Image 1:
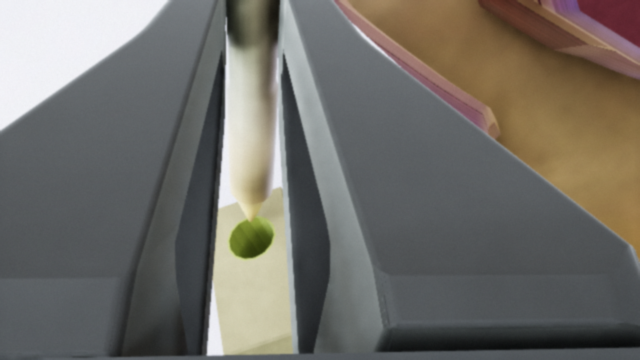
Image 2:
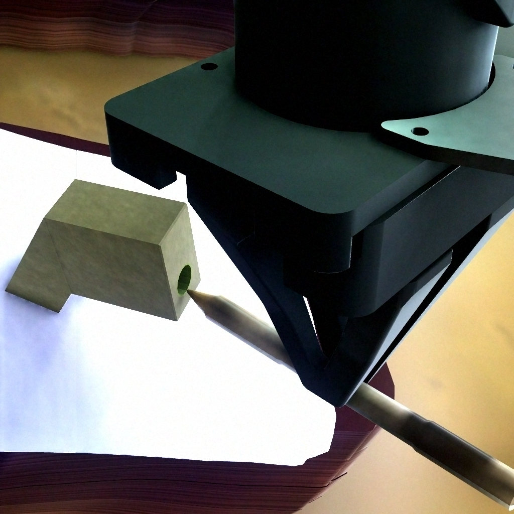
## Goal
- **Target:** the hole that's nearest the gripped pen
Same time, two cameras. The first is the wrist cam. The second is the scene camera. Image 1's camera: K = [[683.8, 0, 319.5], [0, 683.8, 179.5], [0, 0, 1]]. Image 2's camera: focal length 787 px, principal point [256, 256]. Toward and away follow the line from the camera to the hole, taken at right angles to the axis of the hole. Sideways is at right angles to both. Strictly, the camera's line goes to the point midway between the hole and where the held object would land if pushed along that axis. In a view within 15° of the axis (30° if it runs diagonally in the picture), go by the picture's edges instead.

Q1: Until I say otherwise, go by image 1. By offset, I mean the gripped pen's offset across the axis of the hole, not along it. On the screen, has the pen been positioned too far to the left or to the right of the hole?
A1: It has been positioned too far to the right.
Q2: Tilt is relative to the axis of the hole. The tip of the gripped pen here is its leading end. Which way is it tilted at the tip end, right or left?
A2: left
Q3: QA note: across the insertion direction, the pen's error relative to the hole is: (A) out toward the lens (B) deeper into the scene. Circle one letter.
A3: B
